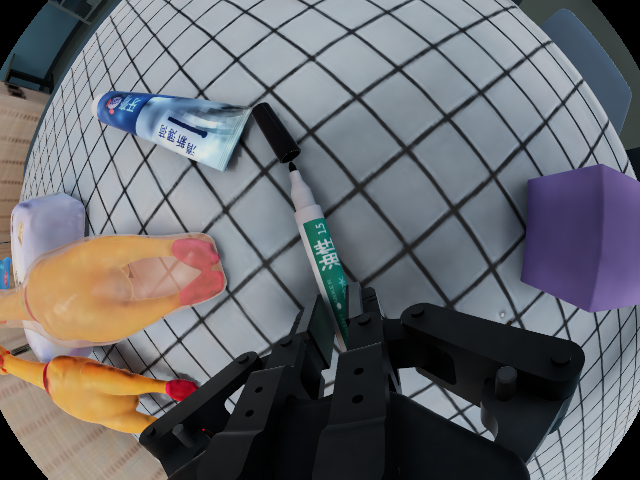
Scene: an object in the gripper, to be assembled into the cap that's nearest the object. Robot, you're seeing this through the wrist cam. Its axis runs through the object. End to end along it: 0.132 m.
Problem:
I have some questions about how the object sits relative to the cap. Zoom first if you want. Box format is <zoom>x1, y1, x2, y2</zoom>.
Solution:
<zoom>240, 120, 340, 220</zoom>
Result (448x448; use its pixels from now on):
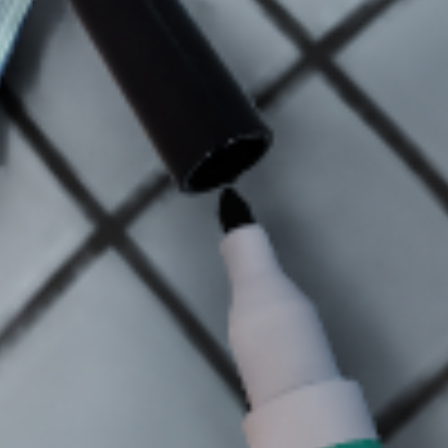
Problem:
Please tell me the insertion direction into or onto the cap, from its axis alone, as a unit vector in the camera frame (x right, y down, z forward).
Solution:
[-0.52, -0.85, 0.01]
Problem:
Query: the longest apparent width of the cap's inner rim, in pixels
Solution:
88 px
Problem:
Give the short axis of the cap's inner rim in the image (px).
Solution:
30 px
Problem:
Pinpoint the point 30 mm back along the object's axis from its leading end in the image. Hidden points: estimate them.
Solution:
(297, 394)
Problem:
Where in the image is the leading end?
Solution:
(226, 190)
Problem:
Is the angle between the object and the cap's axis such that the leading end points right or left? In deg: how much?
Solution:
right, 11.3 degrees
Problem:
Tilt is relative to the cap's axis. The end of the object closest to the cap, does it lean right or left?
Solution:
It leans right.
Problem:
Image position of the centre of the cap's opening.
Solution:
(227, 163)
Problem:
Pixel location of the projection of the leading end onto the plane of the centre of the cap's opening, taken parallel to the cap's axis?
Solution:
(211, 167)
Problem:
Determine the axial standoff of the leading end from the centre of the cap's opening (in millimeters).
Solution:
4 mm
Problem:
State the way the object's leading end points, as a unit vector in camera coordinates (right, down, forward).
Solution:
[-0.33, -0.93, 0.16]
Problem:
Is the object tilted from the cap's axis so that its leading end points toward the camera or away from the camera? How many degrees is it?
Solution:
away, 9.4 degrees
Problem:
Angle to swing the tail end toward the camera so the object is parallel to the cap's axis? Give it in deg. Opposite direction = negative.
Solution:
-9.4
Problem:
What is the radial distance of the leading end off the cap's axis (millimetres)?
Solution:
3 mm
